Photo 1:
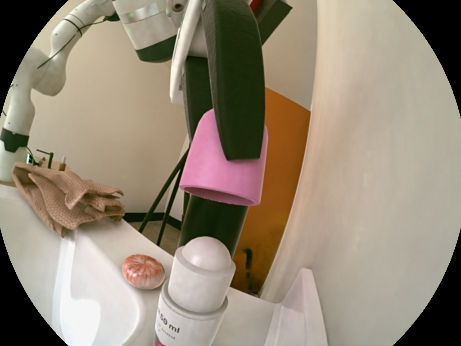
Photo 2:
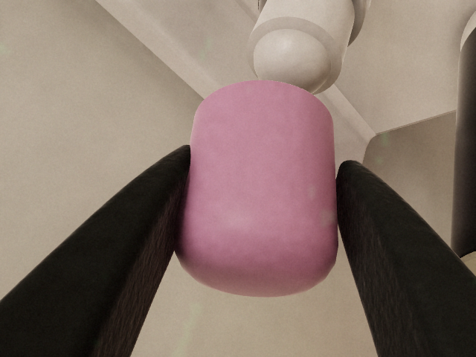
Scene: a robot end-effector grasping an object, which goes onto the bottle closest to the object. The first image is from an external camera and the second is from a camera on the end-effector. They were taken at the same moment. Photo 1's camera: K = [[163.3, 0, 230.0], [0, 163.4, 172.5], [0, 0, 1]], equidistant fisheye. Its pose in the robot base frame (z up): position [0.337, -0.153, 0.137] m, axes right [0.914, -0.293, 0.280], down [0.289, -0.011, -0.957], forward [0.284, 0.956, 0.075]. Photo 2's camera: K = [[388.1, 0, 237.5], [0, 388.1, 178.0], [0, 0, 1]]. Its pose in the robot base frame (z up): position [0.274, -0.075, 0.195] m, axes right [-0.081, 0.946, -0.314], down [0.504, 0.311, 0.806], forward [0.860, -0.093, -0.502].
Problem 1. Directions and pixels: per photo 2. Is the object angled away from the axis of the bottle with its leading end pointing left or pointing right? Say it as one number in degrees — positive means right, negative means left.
-13
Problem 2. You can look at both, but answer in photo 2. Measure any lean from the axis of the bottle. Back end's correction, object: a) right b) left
b
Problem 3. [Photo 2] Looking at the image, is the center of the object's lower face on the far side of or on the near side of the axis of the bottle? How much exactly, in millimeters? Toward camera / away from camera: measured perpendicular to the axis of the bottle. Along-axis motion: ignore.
near side, 2 mm
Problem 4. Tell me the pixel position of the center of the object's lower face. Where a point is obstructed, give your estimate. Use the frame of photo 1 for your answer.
(218, 197)
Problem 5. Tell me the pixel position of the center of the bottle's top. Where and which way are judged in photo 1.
(211, 239)
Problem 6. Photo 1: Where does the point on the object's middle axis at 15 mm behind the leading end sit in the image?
(225, 166)
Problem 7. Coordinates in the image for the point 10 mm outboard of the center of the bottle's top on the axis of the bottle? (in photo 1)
(217, 219)
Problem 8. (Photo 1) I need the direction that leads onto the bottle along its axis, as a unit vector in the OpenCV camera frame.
[-0.28, 0.96, -0.07]
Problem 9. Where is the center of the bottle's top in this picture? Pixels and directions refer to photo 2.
(283, 85)
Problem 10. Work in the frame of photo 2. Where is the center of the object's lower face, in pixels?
(262, 130)
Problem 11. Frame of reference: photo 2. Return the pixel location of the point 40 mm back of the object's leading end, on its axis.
(252, 277)
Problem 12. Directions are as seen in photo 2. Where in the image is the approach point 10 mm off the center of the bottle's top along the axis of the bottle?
(274, 109)
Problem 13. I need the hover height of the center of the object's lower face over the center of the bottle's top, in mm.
20 mm
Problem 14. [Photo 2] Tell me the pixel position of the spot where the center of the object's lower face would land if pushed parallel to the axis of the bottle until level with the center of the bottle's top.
(282, 78)
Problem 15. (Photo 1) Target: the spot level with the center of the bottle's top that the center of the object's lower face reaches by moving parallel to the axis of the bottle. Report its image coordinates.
(206, 238)
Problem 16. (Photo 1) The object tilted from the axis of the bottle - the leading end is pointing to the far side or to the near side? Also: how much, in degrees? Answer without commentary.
near side, 13 degrees
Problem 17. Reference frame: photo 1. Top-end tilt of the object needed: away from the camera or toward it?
The top end needs tilting 13° toward the camera.
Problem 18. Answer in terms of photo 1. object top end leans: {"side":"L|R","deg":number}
{"side":"L","deg":4}
